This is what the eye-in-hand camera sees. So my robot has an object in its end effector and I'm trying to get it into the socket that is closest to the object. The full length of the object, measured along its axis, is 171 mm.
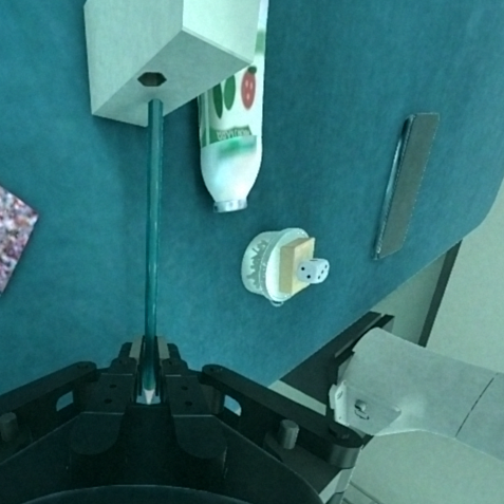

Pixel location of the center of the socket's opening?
(152, 79)
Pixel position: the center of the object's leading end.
(155, 102)
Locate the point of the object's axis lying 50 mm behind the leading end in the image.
(153, 216)
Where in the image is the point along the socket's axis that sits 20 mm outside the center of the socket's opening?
(152, 136)
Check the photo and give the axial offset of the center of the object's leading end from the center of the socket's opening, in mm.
3.4 mm
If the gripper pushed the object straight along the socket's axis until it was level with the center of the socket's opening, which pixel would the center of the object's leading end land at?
(155, 92)
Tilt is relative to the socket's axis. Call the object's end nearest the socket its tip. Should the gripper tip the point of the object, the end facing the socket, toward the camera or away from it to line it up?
Toward the camera
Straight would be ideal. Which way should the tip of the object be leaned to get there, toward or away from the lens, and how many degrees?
Toward the lens, 4.6°
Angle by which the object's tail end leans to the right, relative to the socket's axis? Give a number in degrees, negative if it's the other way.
-1.3
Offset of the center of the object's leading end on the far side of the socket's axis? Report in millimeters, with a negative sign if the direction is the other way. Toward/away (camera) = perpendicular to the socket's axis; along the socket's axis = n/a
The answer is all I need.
11.6
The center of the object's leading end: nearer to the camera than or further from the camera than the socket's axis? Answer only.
further
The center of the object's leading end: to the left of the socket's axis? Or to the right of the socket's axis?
right
